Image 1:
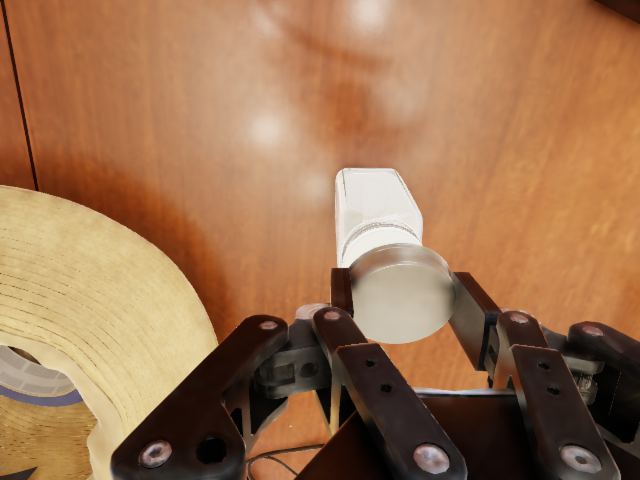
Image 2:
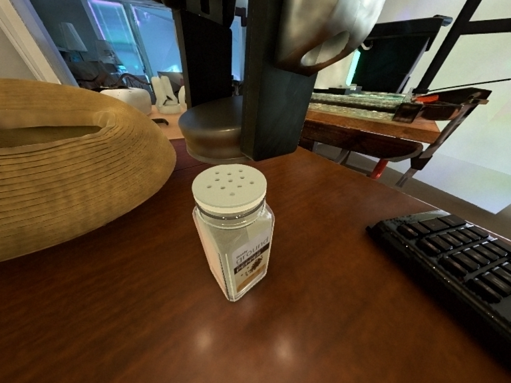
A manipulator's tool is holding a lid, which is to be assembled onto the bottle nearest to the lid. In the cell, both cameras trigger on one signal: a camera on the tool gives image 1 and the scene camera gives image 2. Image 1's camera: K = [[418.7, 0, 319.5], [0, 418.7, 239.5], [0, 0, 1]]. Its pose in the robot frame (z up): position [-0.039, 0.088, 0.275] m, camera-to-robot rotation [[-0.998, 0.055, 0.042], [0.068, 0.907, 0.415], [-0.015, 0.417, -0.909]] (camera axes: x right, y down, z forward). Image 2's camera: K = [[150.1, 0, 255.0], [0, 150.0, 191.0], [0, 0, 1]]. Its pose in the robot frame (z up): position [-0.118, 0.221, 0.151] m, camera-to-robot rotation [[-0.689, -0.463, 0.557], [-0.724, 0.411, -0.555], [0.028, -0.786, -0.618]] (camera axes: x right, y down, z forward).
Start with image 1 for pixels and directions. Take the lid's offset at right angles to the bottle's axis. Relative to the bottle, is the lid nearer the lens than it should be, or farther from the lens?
Nearer
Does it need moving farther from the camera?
Yes.
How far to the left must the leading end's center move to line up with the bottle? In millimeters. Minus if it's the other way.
2
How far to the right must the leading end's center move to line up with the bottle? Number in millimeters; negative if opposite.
-2
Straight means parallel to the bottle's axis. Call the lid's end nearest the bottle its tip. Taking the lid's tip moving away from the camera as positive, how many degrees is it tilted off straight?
-9.5°
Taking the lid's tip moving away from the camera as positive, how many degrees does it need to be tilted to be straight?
9.5°
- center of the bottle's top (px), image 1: [385, 270]
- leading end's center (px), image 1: [395, 286]
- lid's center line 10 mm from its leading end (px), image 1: [399, 303]
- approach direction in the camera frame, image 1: [0.02, -0.42, 0.91]
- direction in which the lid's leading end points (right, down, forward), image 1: [0.00, -0.56, 0.83]
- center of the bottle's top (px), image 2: [230, 180]
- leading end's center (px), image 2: [236, 137]
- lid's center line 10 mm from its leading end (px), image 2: [232, 114]
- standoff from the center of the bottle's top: 23 mm
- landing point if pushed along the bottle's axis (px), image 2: [238, 178]
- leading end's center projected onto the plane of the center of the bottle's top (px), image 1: [388, 261]
